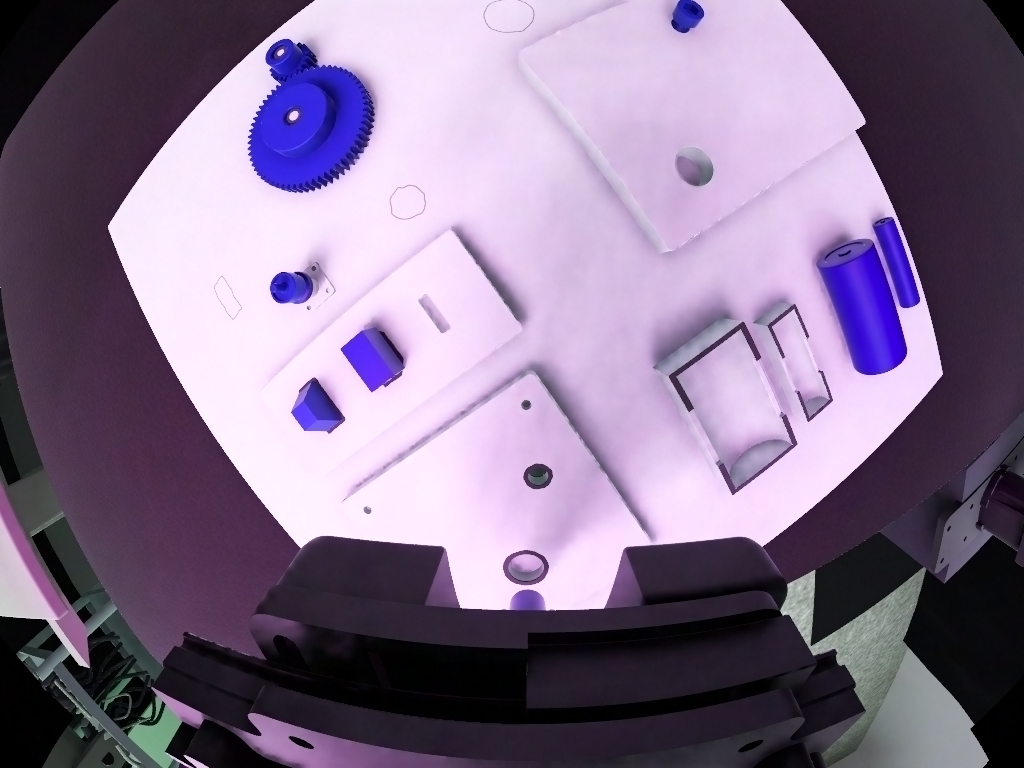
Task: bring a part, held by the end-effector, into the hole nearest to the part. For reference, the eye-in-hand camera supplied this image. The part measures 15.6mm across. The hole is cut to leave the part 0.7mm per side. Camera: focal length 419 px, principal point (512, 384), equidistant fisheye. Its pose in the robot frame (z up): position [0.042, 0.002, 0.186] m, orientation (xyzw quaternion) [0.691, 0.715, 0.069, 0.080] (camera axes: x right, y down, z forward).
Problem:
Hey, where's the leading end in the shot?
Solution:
(527, 604)
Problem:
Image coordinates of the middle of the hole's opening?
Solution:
(526, 568)
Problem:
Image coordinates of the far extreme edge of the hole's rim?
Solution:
(526, 582)
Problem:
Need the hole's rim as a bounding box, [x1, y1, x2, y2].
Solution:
[508, 554, 544, 581]
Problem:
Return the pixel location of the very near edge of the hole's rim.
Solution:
(525, 554)
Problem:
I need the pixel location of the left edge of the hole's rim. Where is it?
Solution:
(508, 568)
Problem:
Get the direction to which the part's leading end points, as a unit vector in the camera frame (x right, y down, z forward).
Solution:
[0.03, 0.14, 0.99]
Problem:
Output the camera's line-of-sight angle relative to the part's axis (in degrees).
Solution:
22
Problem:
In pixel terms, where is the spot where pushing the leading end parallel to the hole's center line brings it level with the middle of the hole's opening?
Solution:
(527, 574)
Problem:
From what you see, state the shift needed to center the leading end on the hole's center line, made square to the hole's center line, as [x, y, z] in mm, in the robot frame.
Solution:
[-3.6, -0.6, 0.0]
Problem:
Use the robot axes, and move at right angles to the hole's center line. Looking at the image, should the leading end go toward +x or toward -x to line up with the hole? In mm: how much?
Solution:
4 mm -x
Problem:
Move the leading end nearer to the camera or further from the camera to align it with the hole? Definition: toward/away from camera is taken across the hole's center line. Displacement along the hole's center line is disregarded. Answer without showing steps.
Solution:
nearer
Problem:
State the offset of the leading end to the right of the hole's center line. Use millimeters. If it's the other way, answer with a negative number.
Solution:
0
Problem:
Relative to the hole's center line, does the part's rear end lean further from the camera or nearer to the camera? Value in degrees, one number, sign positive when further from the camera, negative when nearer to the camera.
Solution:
-20
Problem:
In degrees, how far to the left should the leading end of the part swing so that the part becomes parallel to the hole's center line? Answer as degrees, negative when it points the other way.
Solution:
0
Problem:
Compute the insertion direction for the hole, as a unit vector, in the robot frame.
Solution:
[0.00, 0.00, -1.00]
